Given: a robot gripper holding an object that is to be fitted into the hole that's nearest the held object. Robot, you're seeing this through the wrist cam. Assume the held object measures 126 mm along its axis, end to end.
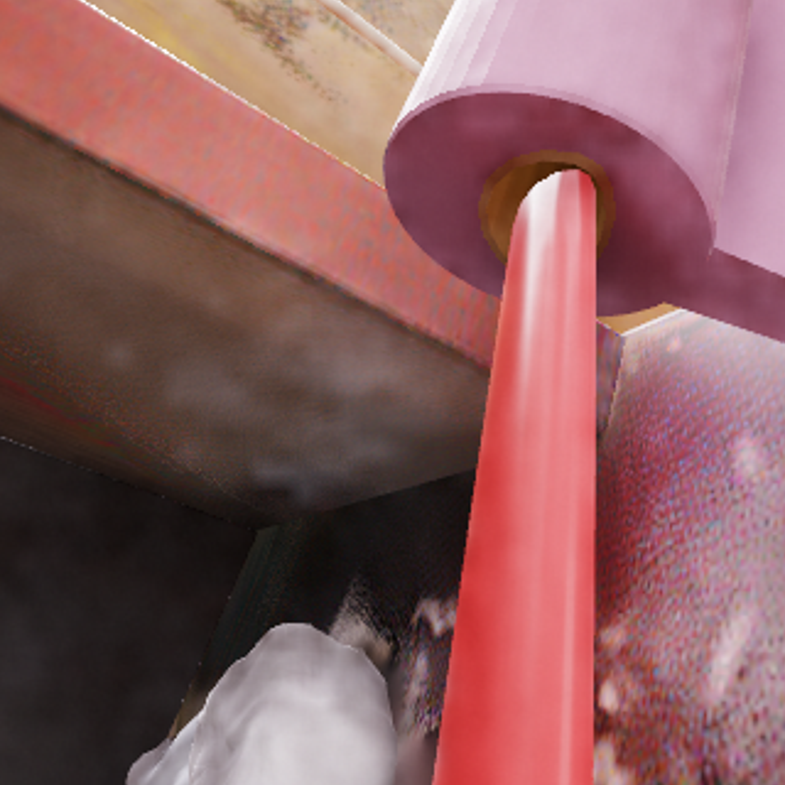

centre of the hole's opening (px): [542, 225]
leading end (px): [551, 223]
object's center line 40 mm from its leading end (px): [518, 711]
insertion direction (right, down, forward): [0.24, -0.84, 0.48]
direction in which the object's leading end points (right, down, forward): [0.06, -0.77, 0.63]
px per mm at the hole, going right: 10.0
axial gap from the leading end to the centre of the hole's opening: 4 mm
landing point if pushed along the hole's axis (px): [561, 190]
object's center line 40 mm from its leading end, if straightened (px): [403, 705]

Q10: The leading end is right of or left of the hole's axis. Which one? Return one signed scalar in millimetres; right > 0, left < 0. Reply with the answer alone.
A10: +1

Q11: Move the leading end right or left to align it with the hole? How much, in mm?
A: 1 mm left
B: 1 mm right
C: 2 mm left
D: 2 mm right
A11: A

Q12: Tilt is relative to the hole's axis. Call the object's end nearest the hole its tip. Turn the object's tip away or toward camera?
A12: toward

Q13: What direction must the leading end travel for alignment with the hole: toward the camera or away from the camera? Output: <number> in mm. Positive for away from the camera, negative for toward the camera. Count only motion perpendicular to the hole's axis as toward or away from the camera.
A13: +6

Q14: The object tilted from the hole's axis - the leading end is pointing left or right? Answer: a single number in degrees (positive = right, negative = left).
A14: -9
